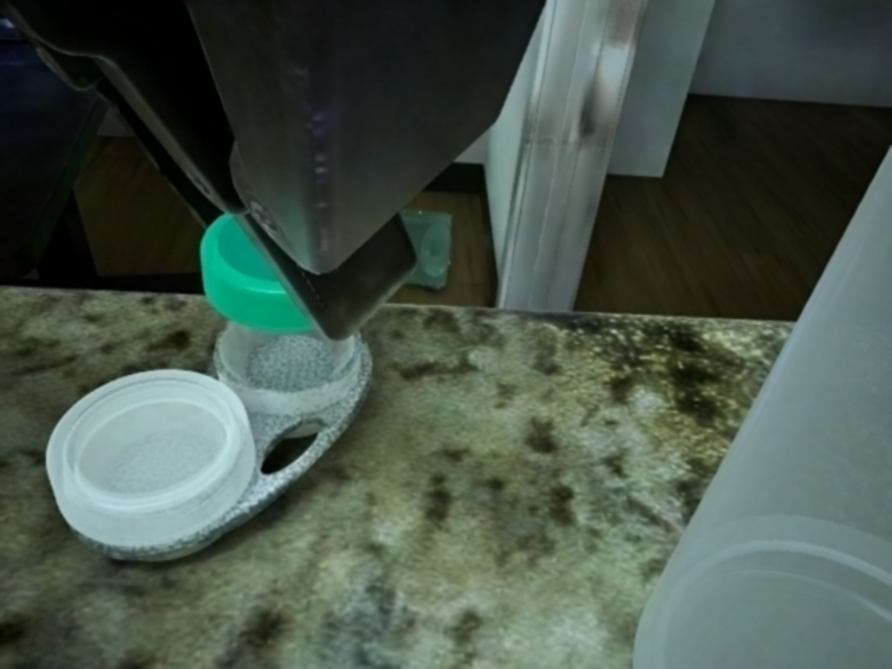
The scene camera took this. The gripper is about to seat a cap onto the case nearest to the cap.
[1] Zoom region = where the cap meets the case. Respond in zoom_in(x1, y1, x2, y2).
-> zoom_in(140, 170, 460, 490)
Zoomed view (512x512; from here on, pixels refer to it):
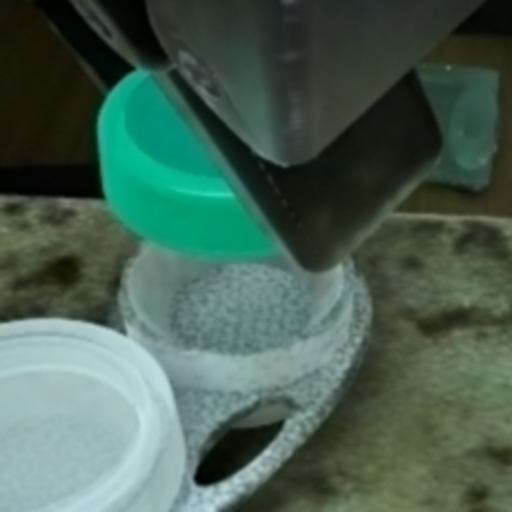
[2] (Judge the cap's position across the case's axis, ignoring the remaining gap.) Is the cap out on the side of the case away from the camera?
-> Yes
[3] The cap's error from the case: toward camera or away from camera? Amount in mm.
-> Away from camera, 5 mm.
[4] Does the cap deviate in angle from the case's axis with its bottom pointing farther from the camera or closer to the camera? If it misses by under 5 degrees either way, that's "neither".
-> neither
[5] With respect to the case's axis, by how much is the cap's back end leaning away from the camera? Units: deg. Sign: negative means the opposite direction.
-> -3
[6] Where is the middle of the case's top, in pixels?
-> (237, 275)
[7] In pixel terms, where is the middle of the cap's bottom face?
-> (241, 170)
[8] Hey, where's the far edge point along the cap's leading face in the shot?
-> (234, 94)
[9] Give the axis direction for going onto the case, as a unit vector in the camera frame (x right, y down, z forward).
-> [-0.08, 0.76, 0.64]
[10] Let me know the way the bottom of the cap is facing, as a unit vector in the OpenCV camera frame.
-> [-0.09, 0.73, 0.68]
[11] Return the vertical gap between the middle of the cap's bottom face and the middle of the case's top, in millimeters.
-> 12
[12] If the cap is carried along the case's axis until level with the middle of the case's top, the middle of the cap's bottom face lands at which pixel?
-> (246, 247)
